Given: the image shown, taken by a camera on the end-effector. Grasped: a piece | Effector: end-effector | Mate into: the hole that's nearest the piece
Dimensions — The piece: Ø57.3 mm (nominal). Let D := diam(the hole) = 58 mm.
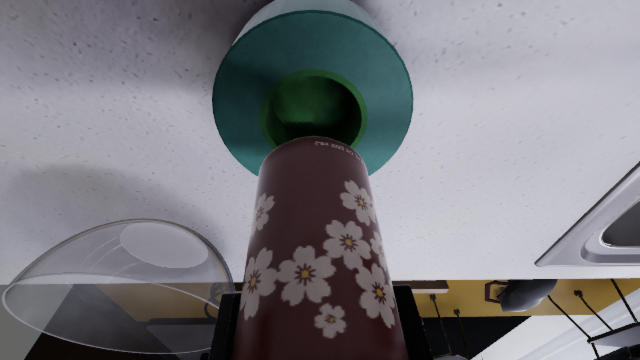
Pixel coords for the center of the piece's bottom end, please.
(313, 167)
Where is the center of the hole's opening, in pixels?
(313, 123)
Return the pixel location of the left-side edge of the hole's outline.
(265, 123)
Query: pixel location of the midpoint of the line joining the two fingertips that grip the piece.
(316, 288)
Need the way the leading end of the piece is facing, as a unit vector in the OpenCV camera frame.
[-0.04, -0.75, 0.66]
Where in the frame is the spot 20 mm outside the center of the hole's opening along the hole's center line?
(313, 142)
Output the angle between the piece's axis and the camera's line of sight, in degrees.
46
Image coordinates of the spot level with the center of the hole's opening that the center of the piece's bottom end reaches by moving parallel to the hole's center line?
(312, 137)
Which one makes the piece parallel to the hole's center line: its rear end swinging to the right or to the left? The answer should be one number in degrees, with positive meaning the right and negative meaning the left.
-1
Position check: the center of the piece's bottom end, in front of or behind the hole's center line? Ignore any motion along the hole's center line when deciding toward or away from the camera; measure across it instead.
behind
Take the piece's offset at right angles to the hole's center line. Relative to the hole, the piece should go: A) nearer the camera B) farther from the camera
A
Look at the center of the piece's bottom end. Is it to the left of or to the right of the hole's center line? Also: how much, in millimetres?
0.6 mm left
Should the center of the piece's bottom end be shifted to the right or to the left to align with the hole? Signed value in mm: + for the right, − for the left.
0.6
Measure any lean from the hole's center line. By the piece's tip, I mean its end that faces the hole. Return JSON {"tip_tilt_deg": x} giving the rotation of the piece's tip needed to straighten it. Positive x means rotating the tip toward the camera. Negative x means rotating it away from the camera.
{"tip_tilt_deg": -5}
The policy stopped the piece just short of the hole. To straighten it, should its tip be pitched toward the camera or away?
Its tip should be pitched away from the camera.
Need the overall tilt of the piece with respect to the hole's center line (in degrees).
6
